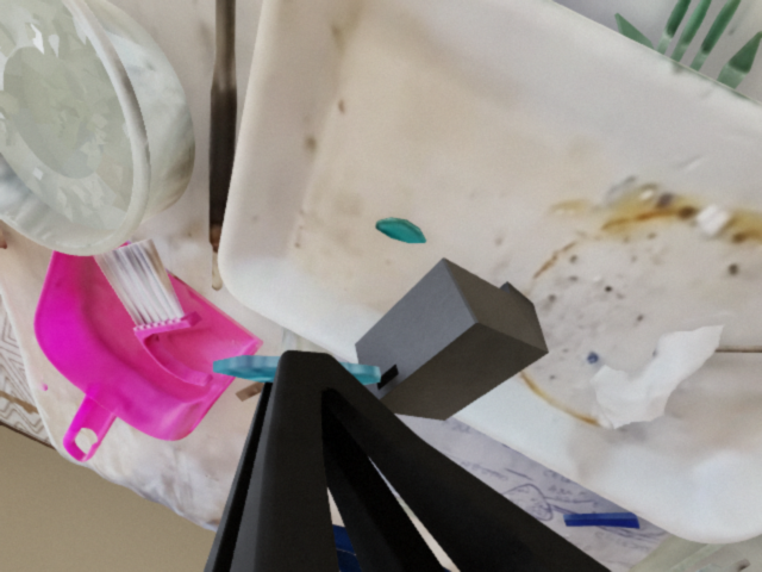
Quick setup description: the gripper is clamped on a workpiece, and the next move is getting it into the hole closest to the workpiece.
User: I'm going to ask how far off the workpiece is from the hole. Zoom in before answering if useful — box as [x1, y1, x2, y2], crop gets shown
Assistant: [330, 310, 450, 430]
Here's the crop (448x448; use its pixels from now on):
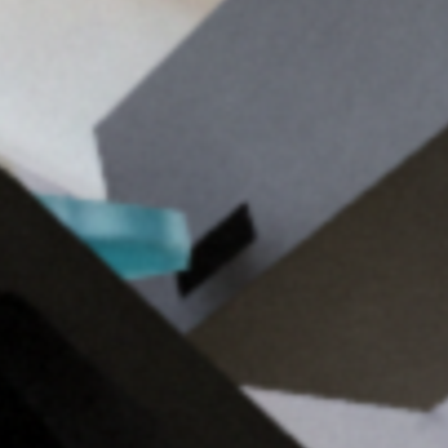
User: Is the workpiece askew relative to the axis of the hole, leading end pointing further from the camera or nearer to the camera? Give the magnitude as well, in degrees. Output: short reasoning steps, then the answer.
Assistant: If it were straight, the workpiece would be seen about 51° from end-on
It's seen about 50° from end-on
Its back end leans 51 - 50 = 1° nearer to the camera, so its leading end points further from the camera
Answer: further, 1°
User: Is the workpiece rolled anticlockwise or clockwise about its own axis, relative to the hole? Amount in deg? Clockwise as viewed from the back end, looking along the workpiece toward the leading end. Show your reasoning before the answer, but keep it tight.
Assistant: Across its leading end, its midline runs from (183, 234) to (192, 265)
Matched to the hole, that would run from (182, 234) to (192, 265)
So it's rolled about 2° clockwise
Answer: clockwise, 2°
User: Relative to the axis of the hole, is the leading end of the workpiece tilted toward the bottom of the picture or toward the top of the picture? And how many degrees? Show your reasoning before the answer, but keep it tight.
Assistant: Leading end at (187, 249)
10 mm back along its center line: (95, 243)
If it were straight, that would be at (96, 230)
The difference has a component of 13.1 px toward the bottom of the picture
At about 12.42 px/mm, that's 13.1 / 12.42 = 1.1 mm
Its back end leans asin(1.1 / 10) = 6° that way, so its leading end points toward the top of the picture
Answer: up, 6°
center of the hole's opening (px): (213, 251)
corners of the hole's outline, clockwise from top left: (172, 262), (246, 200), (257, 238), (180, 301)
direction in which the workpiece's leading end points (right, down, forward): [0.77, 0.22, 0.60]
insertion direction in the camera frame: [0.76, 0.32, 0.56]
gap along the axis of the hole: 3.0 mm
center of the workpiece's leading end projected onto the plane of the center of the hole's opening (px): (213, 255)
